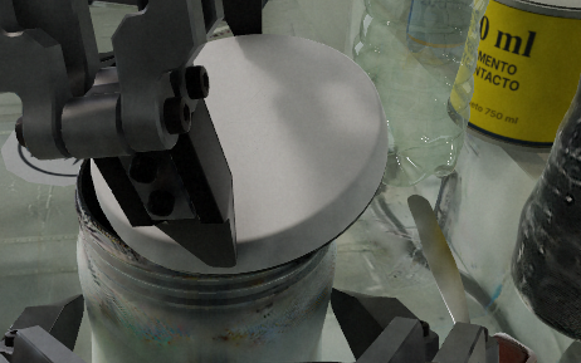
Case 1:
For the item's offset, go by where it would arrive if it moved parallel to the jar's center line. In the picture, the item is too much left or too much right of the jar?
Too much right
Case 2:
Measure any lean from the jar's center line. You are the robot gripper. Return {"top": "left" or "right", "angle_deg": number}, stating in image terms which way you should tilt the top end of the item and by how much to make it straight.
{"top": "right", "angle_deg": 13}
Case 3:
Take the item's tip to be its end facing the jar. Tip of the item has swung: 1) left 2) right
2
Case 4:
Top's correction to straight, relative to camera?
12° away from the camera.
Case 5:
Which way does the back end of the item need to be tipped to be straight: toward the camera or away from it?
The back end needs to be tipped away from the camera.
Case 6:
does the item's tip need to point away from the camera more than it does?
no
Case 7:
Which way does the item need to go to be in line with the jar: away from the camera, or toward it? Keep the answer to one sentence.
It needs to go away from the camera.
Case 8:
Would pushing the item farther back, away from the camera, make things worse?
No
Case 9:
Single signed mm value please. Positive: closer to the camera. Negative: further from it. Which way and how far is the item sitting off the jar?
9
